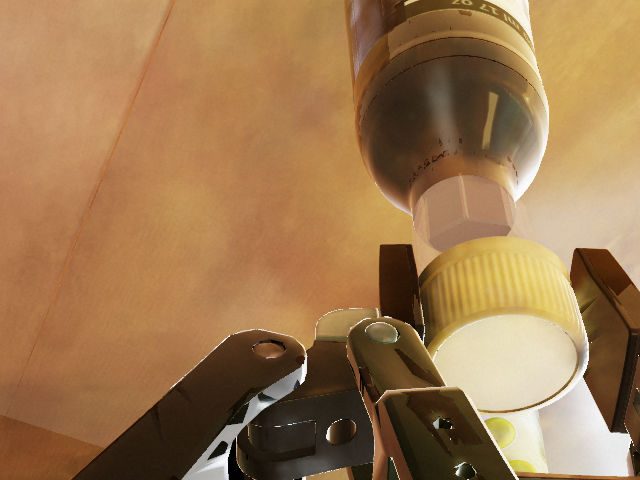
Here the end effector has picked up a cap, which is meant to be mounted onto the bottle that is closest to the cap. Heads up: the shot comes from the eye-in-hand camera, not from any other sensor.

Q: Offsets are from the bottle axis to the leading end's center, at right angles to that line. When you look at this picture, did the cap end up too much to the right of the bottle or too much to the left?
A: right
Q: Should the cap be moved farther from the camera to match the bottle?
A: Yes
